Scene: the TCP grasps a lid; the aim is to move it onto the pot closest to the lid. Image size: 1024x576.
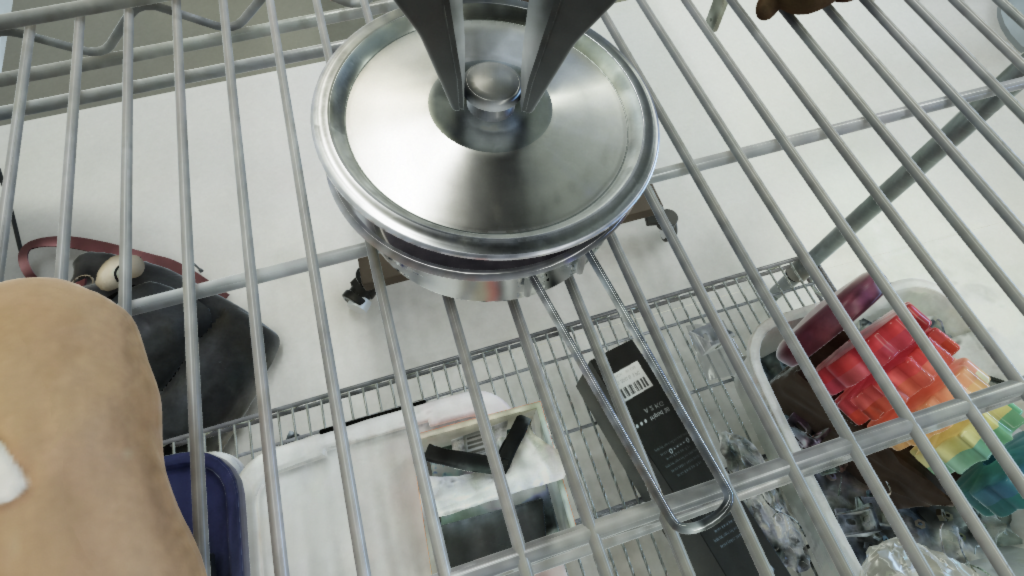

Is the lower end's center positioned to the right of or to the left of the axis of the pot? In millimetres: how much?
Right, 1 mm
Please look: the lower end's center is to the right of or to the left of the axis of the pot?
Right
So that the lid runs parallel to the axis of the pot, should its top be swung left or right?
Left
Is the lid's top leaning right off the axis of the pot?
Yes
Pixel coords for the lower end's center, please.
[489, 116]
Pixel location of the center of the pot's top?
[487, 134]
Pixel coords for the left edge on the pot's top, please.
[322, 139]
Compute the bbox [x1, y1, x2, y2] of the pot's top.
[322, 25, 649, 278]
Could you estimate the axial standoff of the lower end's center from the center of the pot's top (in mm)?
7 mm
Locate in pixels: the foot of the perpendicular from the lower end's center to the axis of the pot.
[486, 117]
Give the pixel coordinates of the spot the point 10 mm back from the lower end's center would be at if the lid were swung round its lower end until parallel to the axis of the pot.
[488, 90]
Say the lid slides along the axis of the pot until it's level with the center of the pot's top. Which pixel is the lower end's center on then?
[490, 133]
